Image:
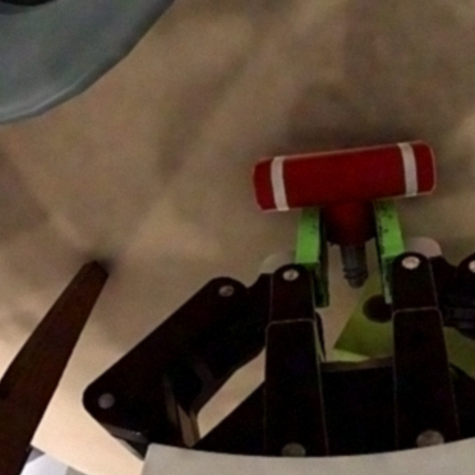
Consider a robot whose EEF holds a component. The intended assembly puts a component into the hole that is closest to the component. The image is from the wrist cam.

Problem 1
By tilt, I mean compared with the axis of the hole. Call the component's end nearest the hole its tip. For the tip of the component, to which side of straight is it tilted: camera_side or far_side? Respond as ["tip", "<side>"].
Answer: ["tip", "camera_side"]
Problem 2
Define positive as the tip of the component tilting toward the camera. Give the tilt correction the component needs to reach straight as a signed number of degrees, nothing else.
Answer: -14
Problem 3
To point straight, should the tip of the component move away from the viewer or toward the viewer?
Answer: away
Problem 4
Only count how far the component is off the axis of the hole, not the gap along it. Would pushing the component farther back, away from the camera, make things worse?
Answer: Yes
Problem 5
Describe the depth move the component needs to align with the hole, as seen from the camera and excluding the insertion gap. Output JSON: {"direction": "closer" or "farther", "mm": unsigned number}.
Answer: {"direction": "closer", "mm": 3.0}
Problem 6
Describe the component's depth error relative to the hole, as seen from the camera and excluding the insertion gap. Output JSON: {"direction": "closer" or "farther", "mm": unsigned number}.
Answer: {"direction": "farther", "mm": 3.0}
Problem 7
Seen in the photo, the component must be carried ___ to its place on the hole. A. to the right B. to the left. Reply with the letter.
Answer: A
